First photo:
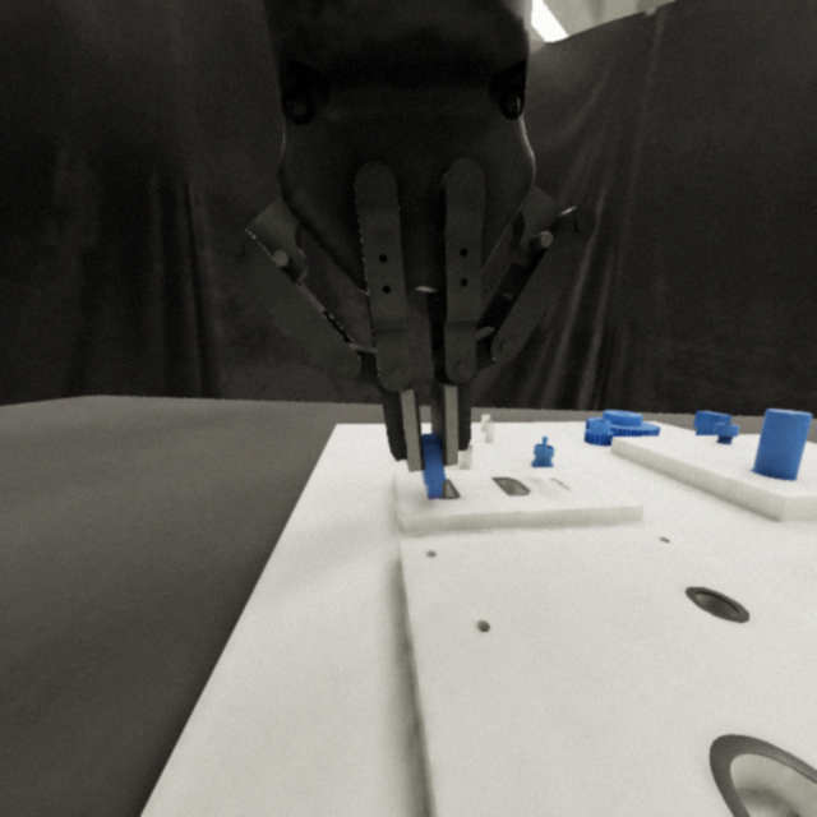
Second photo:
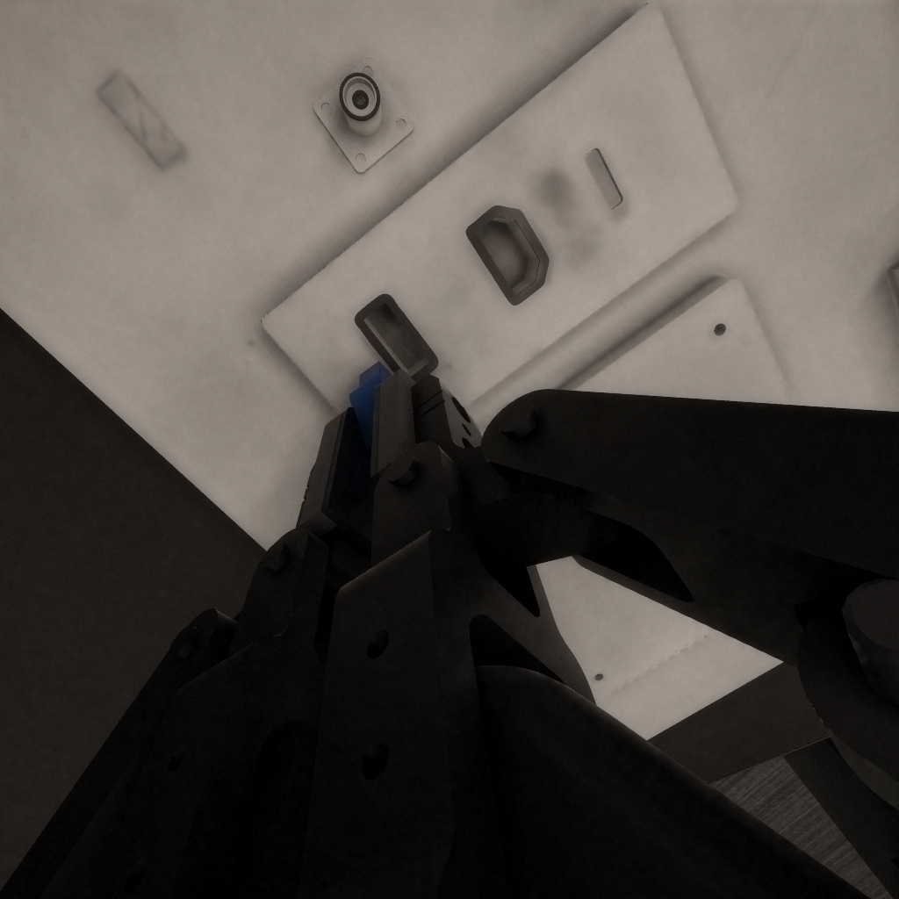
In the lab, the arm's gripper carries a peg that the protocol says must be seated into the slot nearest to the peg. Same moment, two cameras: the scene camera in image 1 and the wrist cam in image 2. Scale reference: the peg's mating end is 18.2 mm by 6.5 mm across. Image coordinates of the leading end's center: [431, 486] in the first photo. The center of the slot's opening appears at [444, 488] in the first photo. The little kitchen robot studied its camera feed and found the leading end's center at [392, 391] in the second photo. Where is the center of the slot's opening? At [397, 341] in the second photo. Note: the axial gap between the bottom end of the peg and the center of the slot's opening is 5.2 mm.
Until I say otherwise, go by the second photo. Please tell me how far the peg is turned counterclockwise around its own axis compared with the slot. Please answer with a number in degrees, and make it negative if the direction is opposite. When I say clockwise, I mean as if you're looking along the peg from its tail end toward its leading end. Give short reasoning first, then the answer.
Across its leading end, its midline runs from [382, 398] to [401, 384]
Matched to the slot, that would run from [382, 398] to [401, 385]
So it's rolled about 1° counterclockwise
Answer: +1
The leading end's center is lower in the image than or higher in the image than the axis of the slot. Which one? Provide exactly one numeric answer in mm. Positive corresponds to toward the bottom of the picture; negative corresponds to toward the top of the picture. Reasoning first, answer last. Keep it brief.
Leading end at [392, 391], slot at [397, 341]
Gap along the axis ≈ 5.2 mm
Pushed straight in, it lands at [392, 387]
Its miss has a component of 45.2 px toward the bottom of the picture
Scale that way ≈ 3.72 px/mm
Offset = 45.2 / 3.72 = 12.2 mm
Answer: +12.2
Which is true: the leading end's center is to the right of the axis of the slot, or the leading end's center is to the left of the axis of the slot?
Left
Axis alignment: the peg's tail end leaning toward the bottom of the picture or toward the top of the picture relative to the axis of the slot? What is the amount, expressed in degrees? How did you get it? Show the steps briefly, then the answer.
Leading end at [392, 391]
10 mm back along its center line: [393, 412]
If it were straight, that would be at [391, 402]
The difference has a component of 10.2 px toward the bottom of the picture
At about 3.95 px/mm, that's 10.2 / 3.95 = 2.6 mm
Its tail end leans asin(2.6 / 10) = 15° that way, so its leading end points toward the top of the picture
Answer: 15° down
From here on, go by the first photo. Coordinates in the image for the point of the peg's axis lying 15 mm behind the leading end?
[429, 460]
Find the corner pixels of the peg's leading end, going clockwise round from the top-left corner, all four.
[421, 476], [433, 474], [442, 497], [428, 500]
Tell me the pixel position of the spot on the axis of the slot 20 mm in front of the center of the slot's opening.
[445, 451]
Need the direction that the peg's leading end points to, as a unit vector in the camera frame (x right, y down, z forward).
[0.08, 0.91, 0.41]
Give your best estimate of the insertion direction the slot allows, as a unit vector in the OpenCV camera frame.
[-0.02, 0.98, 0.18]
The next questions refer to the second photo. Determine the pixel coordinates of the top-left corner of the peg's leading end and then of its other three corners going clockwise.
[359, 375], [378, 360], [422, 407], [404, 420]
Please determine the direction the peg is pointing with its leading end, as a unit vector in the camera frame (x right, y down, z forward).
[-0.14, -0.59, 0.79]
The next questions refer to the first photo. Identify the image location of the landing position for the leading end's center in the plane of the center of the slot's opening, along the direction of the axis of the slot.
[430, 496]
